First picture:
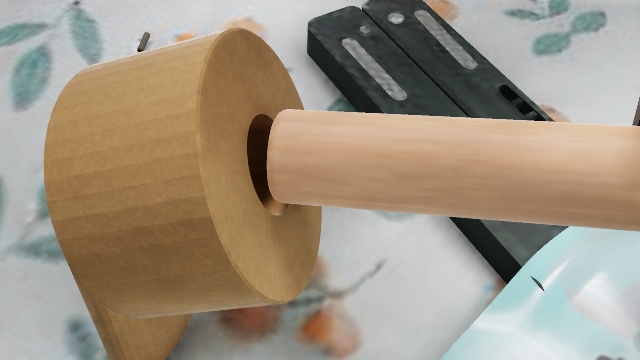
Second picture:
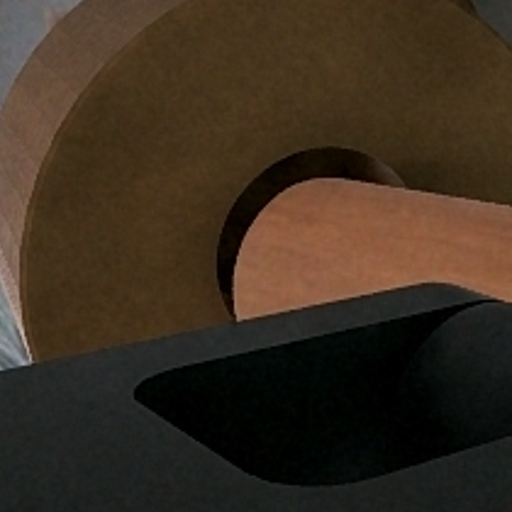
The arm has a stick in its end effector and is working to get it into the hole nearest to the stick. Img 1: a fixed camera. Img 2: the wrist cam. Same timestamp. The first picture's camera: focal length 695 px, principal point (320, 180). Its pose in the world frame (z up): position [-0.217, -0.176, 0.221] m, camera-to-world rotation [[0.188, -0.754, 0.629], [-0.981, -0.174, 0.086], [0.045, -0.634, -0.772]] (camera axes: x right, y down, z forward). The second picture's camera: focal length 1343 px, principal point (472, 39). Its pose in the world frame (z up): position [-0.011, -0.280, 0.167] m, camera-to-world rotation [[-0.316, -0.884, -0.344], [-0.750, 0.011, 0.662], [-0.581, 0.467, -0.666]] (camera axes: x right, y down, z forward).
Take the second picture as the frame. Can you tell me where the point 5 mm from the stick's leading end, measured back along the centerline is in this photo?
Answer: (331, 279)
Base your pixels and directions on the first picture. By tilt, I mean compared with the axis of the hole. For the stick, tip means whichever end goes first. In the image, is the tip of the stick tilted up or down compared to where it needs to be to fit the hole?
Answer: up
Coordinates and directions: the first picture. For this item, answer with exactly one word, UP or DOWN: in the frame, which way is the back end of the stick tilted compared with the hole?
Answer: DOWN
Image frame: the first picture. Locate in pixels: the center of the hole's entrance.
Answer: (270, 164)
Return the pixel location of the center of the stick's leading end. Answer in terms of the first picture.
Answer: (276, 155)
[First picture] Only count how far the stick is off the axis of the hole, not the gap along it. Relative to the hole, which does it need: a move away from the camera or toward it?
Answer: away
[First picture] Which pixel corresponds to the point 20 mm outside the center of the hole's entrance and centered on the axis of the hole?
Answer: (336, 152)
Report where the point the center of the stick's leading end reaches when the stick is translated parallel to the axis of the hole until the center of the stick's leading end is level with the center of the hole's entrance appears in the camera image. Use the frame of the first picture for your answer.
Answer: (266, 157)
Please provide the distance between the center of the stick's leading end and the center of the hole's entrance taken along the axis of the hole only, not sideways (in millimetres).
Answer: 3.1 mm
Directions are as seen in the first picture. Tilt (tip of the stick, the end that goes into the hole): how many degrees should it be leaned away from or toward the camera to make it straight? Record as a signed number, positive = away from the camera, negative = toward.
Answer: 10°
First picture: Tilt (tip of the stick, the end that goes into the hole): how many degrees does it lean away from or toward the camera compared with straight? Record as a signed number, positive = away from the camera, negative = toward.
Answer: -10°
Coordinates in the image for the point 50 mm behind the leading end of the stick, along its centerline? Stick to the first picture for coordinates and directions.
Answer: (458, 167)
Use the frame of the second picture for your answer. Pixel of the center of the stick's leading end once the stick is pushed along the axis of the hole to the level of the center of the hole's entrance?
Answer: (302, 267)
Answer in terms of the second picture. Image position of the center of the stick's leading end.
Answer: (309, 273)
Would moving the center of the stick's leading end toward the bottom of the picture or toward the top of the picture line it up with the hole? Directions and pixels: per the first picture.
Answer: down
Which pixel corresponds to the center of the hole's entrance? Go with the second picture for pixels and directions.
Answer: (323, 253)
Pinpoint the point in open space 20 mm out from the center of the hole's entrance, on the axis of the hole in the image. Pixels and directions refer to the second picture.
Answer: (376, 295)
